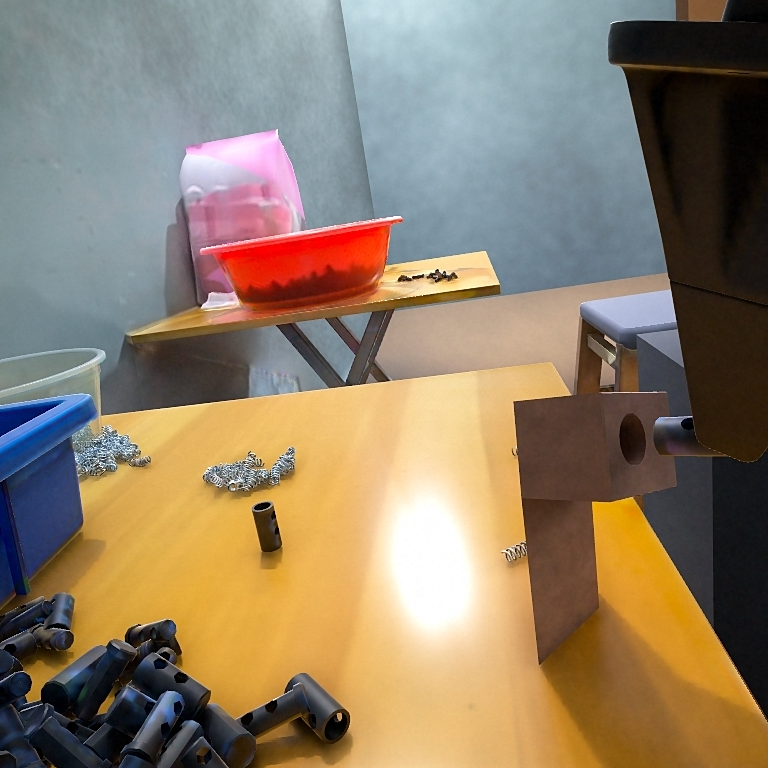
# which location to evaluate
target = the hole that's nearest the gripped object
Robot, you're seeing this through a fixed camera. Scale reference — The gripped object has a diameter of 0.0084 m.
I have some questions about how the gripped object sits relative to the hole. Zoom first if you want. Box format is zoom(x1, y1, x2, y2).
zoom(580, 380, 710, 510)
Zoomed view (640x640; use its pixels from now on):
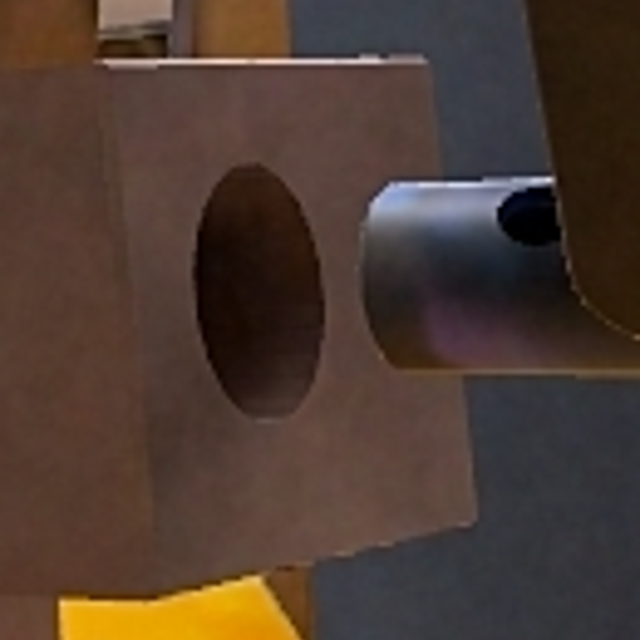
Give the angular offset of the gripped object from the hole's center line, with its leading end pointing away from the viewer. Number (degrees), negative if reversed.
-4.8
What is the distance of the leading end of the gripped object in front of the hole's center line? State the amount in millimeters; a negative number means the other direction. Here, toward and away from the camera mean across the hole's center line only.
-2.5
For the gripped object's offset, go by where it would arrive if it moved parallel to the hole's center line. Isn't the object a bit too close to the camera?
No
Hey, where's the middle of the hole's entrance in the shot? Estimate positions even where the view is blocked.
(260, 292)
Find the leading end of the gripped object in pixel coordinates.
(392, 278)
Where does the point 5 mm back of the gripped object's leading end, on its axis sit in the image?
(510, 276)
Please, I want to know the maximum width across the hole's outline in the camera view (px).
260
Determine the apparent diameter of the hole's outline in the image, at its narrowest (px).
128
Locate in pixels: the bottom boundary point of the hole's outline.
(271, 423)
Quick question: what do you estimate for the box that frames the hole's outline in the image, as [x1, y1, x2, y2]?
[193, 164, 324, 423]
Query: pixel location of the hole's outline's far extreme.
(323, 290)
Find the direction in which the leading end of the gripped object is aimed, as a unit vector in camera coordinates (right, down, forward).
[-0.70, 0.08, 0.71]
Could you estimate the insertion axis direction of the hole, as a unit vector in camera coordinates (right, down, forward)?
[-0.64, 0.11, 0.76]
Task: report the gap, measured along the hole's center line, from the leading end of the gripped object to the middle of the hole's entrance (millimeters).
4.9
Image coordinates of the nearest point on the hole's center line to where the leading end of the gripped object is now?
(366, 289)
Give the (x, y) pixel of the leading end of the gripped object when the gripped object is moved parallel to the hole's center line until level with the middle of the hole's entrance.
(287, 282)
